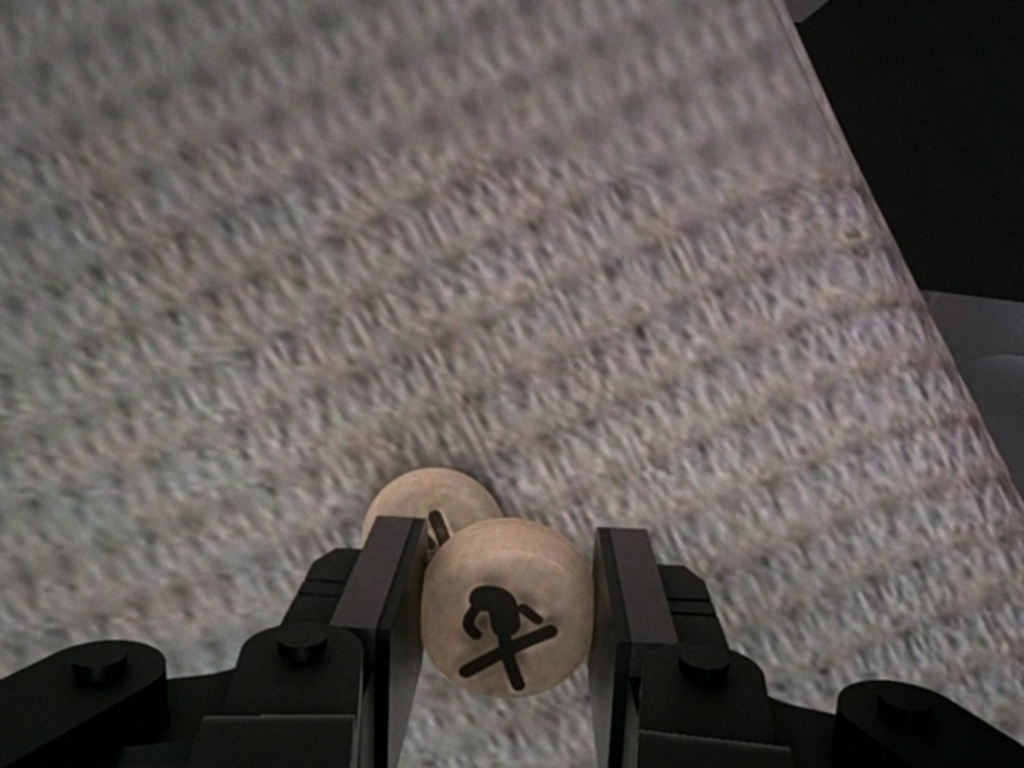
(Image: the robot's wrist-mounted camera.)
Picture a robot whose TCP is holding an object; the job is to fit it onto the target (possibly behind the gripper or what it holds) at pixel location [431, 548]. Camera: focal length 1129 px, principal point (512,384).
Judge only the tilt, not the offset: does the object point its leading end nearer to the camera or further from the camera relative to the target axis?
Nearer
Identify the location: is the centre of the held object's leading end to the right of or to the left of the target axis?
Right
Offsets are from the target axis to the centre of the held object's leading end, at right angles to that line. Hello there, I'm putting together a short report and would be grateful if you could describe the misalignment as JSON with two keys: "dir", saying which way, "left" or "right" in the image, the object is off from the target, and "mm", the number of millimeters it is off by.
{"dir": "right", "mm": 13.0}
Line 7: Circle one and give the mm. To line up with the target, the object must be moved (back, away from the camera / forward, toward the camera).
Back, away from the camera, 5.2 mm
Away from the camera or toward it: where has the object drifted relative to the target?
Toward it
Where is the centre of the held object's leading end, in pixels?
(509,587)
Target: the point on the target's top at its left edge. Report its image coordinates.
(362,534)
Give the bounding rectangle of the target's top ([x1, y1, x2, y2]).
[362, 479, 500, 615]
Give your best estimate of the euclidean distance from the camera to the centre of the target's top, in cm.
19.4 cm
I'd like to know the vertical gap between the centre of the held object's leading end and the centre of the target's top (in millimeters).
29.6 mm
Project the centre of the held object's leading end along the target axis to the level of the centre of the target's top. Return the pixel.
(512,534)
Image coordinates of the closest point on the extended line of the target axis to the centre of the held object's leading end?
(413,603)
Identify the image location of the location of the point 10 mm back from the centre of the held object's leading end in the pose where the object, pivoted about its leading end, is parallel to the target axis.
(507,609)
